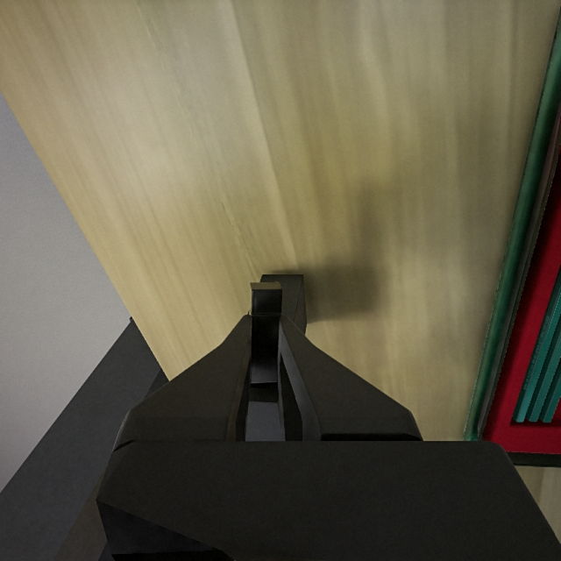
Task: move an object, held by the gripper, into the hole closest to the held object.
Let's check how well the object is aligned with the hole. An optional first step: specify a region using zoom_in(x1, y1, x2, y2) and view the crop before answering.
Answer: zoom_in(180, 290, 330, 440)
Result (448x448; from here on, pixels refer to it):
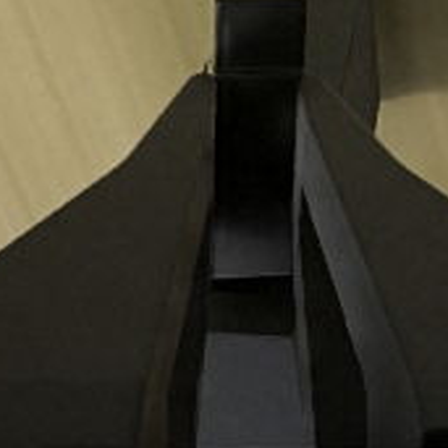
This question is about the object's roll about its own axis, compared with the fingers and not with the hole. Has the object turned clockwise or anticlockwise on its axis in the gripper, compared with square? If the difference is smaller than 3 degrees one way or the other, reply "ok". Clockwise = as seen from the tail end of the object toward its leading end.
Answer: Anticlockwise
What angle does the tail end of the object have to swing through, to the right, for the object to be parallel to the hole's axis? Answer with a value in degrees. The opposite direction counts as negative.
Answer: -9
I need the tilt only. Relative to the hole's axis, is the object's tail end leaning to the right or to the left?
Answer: Right
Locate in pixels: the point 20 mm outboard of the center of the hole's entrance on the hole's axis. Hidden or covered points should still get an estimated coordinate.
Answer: (199, 154)
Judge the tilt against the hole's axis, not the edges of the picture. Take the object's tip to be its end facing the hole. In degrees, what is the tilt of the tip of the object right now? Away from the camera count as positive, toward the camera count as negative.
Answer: -11°
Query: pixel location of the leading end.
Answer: (249, 260)
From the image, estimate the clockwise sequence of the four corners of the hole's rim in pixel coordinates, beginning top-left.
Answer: (185, 241), (267, 245), (255, 294), (169, 289)
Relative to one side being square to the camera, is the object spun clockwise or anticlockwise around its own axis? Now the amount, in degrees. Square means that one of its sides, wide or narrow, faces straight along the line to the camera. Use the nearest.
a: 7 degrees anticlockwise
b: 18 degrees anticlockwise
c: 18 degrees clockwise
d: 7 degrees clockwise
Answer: a
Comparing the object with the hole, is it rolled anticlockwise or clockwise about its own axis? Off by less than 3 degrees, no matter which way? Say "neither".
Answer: Anticlockwise
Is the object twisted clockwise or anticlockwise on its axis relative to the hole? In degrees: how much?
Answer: Anticlockwise, 18 degrees
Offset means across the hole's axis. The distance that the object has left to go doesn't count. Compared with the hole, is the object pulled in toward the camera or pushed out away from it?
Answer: Pulled in
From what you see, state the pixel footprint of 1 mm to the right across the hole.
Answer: 7.4
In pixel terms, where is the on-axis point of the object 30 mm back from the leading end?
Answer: (255, 51)
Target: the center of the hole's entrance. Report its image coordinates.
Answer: (219, 267)
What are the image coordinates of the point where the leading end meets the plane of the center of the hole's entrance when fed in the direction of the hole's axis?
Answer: (252, 280)
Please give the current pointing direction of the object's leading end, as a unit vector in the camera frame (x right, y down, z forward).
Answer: [-0.04, 0.95, 0.32]
